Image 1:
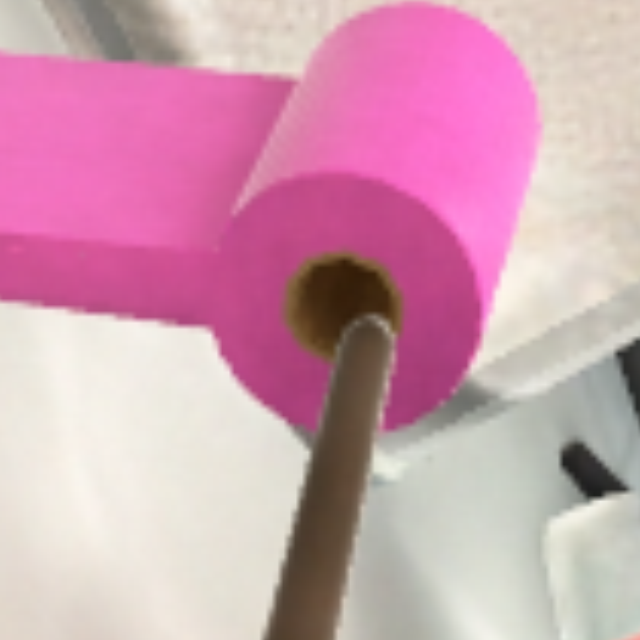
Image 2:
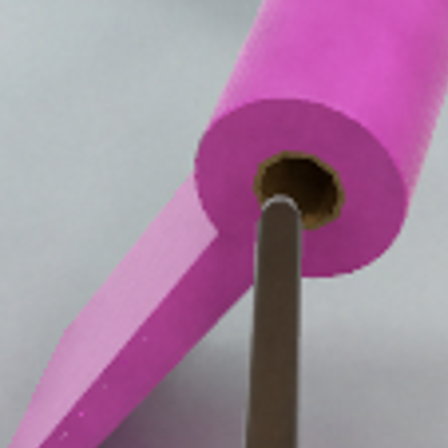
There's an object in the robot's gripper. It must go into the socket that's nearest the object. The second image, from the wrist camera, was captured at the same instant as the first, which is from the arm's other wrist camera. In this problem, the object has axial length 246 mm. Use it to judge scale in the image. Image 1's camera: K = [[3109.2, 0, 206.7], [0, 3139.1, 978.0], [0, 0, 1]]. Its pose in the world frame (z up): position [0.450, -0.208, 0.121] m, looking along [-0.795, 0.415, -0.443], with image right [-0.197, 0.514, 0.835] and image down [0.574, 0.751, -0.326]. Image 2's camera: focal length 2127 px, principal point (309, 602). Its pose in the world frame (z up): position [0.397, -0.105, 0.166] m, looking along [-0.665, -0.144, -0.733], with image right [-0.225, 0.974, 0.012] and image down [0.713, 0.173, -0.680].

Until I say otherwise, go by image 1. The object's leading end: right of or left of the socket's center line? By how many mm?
right, 2.5 mm

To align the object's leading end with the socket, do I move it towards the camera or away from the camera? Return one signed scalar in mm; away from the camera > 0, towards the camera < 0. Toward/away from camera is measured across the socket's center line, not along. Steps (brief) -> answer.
Image 1: leading end at (370, 332), socket at (343, 308)
Image 2: leading end at (280, 208), socket at (299, 191)
Let g be the gap along the axis, d the offset away from image 1's camera, and s the offset to the right in image 1
s ≈ 2.5 mm
In image 1 it looks 0.8 mm out along the axis: 0.43 g + 0.9 d - 0.01 s = 0.8
In image 2 it looks 2.1 mm out along the axis: 0.62 g + 0.43 d - 0.66 s = 2.1
Solving: g = 8.1 mm, d = -3.0 mm
So: +3.0

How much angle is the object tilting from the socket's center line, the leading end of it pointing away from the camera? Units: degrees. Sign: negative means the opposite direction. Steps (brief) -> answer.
If it were straight, the object would be seen about 25° from end-on
It's seen about 38° from end-on
Its rear end leans 38 - 25 = 13° away from the camera, so its leading end points towards the camera
So: -13

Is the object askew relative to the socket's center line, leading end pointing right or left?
left
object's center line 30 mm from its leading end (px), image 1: (307, 610)
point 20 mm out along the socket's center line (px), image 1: (297, 423)
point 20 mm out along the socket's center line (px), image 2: (249, 319)
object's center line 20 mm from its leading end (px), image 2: (274, 365)
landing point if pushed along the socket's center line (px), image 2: (300, 158)
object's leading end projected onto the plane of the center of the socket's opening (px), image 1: (387, 287)
